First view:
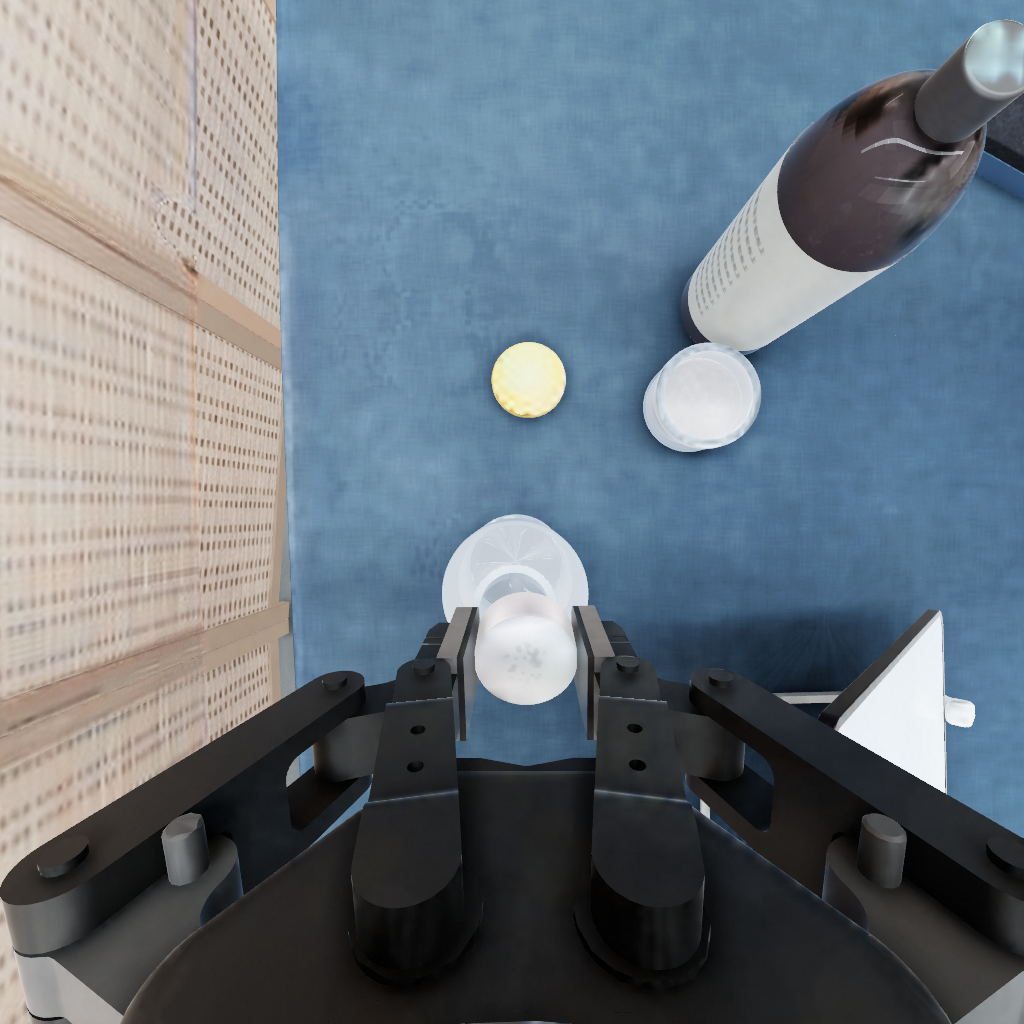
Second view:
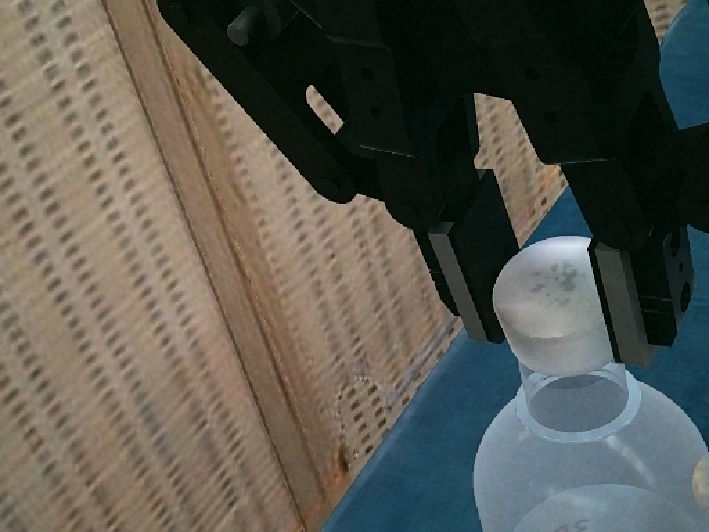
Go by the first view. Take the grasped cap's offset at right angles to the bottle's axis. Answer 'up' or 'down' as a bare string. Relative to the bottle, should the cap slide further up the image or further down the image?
up
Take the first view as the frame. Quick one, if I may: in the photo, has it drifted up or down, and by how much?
Down, 3 mm
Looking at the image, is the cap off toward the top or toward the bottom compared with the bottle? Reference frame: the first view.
It's off toward the bottom of the image.
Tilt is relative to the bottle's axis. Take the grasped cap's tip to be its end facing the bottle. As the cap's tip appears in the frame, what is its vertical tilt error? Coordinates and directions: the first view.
Tip tilted up
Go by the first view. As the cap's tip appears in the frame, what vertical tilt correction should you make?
Tip tilted down
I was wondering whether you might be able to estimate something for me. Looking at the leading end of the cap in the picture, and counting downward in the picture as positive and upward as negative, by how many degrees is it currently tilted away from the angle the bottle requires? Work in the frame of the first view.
-15°
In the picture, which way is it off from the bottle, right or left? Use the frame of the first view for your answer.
right
